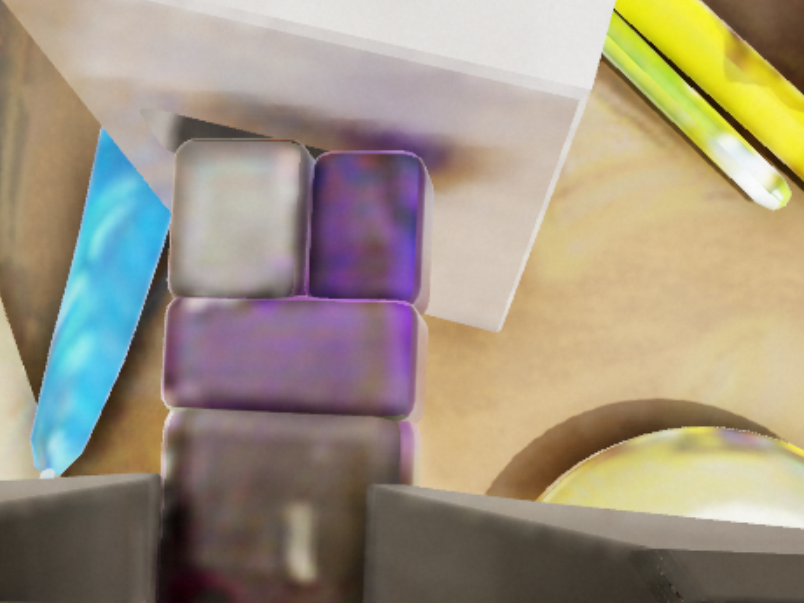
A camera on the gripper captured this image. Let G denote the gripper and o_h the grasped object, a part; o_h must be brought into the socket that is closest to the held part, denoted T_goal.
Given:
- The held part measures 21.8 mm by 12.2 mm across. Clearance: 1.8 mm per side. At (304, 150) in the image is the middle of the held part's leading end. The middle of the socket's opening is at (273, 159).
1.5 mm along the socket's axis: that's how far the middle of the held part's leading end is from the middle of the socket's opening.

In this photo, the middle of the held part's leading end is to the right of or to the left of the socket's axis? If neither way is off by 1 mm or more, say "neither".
right
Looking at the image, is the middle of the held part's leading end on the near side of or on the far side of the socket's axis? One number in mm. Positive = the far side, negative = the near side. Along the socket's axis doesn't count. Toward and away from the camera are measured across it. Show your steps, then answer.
Leading end at (304, 150), socket at (273, 159)
Gap along the axis ≈ 1.5 mm
Pushed straight in, it lands at (309, 134)
Its miss has a component of 34.2 px to the near side
Scale that way ≈ 2.76 px/mm
Offset = 34.2 / 2.76 = 12.4 mm
Answer: -12.4
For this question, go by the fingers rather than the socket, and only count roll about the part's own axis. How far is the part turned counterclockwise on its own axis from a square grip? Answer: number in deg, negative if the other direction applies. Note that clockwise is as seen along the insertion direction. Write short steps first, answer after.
Across its leading end, its midline runs from (190, 151) to (423, 150)
Square in the fingers, that would run from (186, 144) to (423, 157)
So it's rolled about 13° counterclockwise
Answer: 13
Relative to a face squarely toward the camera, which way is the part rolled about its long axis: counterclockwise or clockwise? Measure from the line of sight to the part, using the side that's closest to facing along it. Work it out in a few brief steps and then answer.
Across its leading end, its midline runs from (190, 151) to (423, 150)
Square to the camera, that would run from (186, 145) to (423, 156)
So it's rolled about 11° counterclockwise
Answer: counterclockwise
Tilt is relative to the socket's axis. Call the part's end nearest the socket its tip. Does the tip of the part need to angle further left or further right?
Further right
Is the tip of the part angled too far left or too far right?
Too far left
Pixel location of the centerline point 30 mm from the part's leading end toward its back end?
(287, 491)
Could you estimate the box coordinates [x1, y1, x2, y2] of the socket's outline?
[133, 103, 400, 210]
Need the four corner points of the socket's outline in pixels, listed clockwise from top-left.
(133, 103), (397, 167), (400, 210), (166, 152)
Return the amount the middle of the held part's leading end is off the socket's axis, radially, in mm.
12.7 mm
